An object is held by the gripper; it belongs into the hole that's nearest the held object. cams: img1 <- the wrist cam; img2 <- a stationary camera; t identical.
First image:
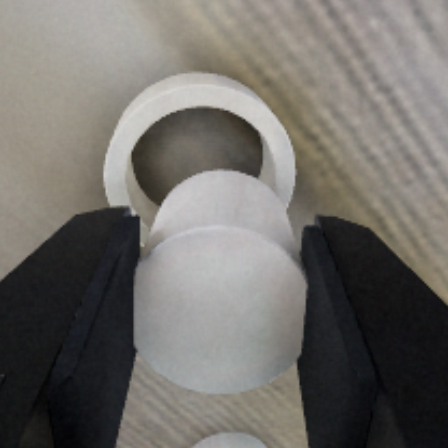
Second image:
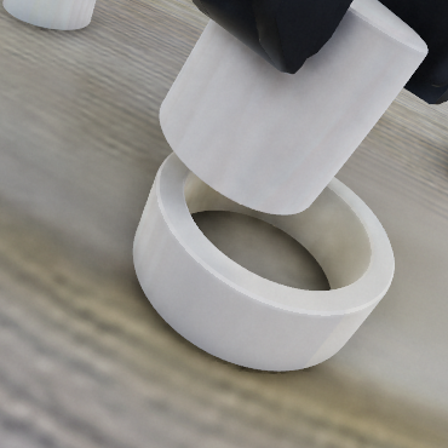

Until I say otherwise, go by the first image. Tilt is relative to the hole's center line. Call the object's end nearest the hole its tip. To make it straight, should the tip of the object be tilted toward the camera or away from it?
The tip should be tilted 7° toward the camera.
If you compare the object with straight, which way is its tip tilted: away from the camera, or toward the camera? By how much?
Away from the camera, 7 degrees
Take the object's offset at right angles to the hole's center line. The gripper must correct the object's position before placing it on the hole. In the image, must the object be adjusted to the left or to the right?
To the left
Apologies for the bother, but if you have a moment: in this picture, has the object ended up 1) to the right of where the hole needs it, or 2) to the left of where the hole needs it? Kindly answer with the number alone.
1
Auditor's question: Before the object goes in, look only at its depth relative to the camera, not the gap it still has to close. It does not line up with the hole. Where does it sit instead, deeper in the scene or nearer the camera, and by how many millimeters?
Deeper in the scene, 11 mm
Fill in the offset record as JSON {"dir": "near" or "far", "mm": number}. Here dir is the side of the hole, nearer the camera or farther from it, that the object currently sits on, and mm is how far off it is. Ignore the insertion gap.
{"dir": "far", "mm": 11}
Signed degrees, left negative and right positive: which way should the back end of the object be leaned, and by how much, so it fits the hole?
+6°
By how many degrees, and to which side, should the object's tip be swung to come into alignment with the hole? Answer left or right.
6 degrees, left
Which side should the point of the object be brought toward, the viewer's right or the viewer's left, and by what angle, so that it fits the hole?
The viewer's left, 6°
